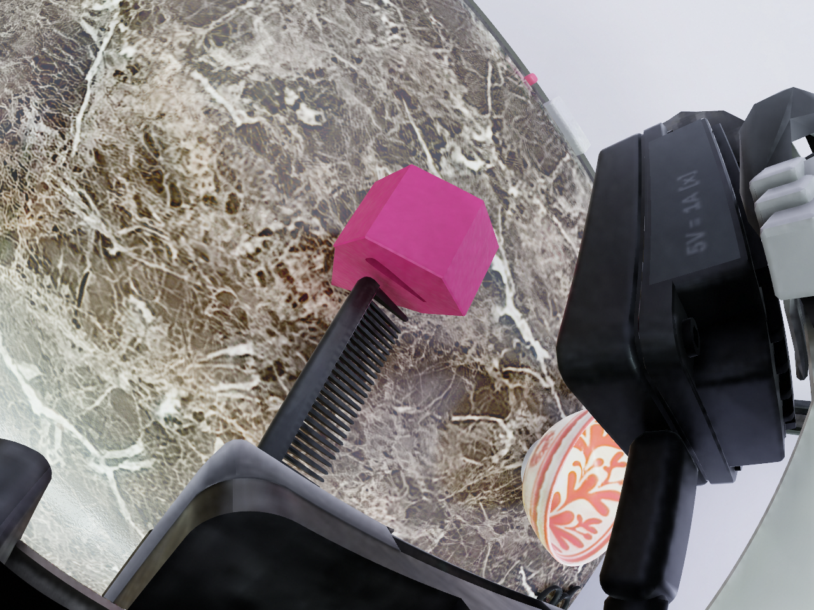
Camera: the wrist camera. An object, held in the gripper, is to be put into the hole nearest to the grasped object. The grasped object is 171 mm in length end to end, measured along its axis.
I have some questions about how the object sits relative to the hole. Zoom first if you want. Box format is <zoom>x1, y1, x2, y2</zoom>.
<zoom>220, 160, 580, 520</zoom>
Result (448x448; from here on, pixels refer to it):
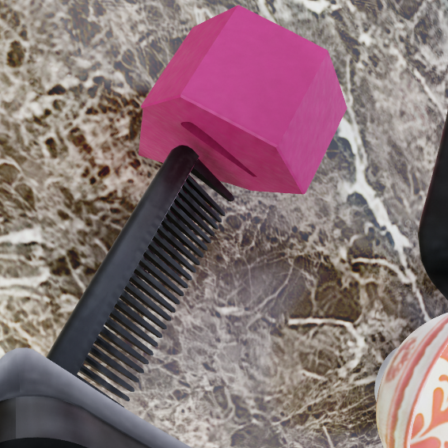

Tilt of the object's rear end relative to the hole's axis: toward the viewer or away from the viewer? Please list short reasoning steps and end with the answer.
If it were straight, the object would be seen about 75° from end-on
It's seen about 52° from end-on
Its rear end leans 75 - 52 = 23° toward the viewer, so its leading end points away from the viewer
Answer: Toward

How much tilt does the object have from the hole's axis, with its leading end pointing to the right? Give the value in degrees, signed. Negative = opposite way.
-1

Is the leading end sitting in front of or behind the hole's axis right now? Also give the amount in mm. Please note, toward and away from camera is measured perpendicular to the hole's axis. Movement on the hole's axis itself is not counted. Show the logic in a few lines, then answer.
Leading end at (207, 170), hole at (221, 150)
Gap along the axis ≈ 6.3 mm
Pushed straight in, it lands at (217, 153)
Its miss has a component of 4.2 px away from the viewer
Scale that way ≈ 0.99 px/mm
Offset = 4.2 / 0.99 = 4.2 mm
Answer: 4.2 mm behind

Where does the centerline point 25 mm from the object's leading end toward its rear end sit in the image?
(173, 234)

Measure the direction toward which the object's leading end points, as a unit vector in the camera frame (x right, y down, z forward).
[0.35, -0.71, 0.62]

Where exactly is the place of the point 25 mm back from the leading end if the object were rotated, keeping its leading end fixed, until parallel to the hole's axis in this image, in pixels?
(166, 243)

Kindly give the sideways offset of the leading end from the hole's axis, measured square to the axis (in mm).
4.3
